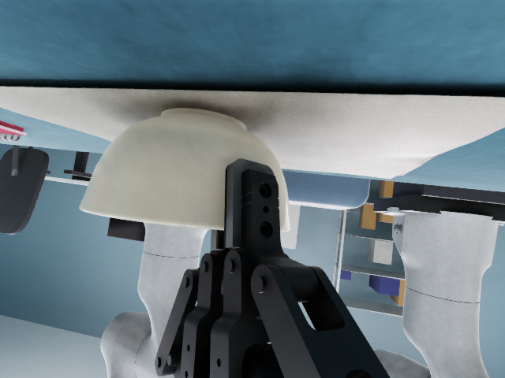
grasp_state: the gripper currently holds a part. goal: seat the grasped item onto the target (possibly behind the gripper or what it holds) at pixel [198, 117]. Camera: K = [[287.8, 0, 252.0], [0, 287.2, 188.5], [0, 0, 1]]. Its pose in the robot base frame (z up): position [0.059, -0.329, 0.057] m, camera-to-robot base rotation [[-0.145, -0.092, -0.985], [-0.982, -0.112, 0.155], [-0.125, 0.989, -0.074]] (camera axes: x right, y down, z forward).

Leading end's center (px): (204, 123)
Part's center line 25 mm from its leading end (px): (199, 163)
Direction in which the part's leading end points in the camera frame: [0.11, -0.99, 0.06]
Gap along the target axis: 1.2 mm
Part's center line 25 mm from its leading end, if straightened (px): (198, 163)
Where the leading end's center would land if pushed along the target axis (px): (204, 121)
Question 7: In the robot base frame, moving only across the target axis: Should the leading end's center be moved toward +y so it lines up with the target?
Yes
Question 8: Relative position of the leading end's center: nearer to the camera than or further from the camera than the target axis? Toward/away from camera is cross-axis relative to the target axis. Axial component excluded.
Further
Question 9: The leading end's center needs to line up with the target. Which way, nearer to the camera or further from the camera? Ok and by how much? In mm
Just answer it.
4.7 mm nearer
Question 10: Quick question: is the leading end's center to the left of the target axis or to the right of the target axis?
Right
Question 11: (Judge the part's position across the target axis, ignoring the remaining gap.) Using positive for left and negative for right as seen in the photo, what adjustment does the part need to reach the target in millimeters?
+4.0 mm
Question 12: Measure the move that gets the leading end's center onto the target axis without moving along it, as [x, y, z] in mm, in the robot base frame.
[5.8, 2.1, 0.0]
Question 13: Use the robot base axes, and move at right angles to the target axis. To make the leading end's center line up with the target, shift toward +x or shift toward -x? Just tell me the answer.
+x
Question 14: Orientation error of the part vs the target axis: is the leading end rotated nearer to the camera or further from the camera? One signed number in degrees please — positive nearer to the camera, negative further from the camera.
0.6
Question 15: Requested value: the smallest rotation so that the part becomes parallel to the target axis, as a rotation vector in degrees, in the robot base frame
[-1, 1, 0]
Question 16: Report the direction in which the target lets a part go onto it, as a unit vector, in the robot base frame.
[0.00, 0.00, -1.00]
